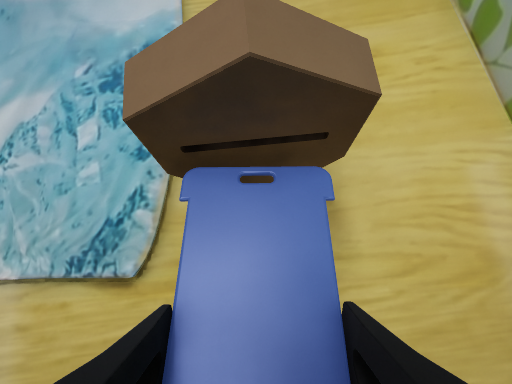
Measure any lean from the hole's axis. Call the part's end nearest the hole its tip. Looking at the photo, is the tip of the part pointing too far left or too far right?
It's pointing too far right.
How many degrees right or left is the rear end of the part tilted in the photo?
5° left.
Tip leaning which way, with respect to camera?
Away from the camera.
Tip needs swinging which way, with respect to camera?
Toward the camera.
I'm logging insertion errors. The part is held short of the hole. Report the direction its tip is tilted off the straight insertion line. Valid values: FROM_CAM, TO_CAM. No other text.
FROM_CAM
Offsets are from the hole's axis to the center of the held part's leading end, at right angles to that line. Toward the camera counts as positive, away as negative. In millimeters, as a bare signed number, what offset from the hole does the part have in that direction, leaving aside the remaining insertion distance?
2.9
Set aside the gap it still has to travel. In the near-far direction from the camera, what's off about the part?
It's too near the camera.
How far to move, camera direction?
2.9 mm away from the camera.
